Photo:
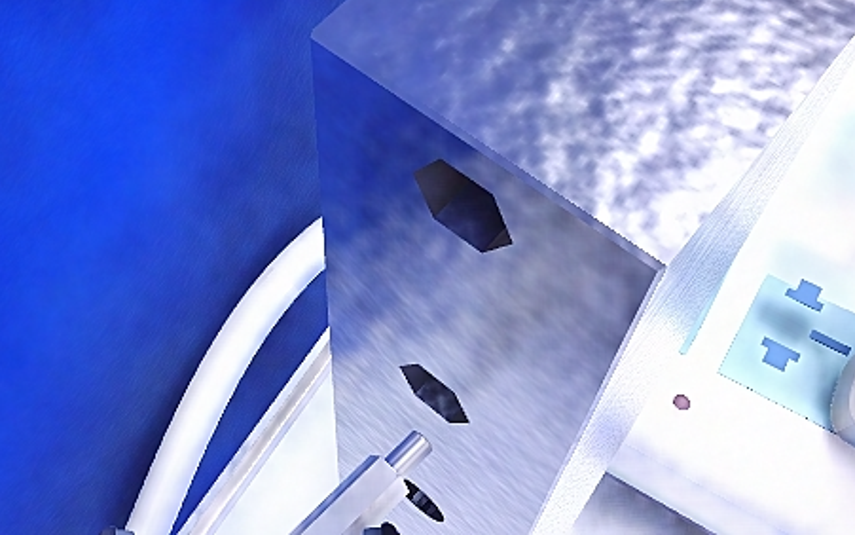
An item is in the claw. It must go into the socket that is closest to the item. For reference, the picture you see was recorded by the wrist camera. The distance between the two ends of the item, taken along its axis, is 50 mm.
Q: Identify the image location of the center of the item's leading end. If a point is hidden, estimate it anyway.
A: [423, 440]
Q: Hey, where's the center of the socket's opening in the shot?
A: [434, 394]
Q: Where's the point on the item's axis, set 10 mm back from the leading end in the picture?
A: [355, 506]
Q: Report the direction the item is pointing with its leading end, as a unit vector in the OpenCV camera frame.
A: [0.73, -0.58, 0.36]
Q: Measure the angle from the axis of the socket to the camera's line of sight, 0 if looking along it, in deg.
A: 72
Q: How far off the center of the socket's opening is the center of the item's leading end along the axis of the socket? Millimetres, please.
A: 3.9 mm
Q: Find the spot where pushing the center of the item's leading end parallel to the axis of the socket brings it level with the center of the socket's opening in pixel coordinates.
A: [446, 413]
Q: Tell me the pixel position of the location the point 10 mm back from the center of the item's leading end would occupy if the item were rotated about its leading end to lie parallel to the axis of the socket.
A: [361, 512]
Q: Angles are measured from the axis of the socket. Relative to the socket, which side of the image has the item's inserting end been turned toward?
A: Right
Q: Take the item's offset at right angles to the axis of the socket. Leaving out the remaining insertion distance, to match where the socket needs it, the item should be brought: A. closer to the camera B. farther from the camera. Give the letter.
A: A
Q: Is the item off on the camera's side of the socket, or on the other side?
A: the other side
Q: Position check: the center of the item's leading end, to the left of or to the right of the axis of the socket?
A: right
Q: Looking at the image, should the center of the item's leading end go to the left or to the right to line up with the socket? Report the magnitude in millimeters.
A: 2.3 mm left
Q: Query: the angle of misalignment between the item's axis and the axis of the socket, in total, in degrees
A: 4
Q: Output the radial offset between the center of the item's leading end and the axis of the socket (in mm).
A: 3.1
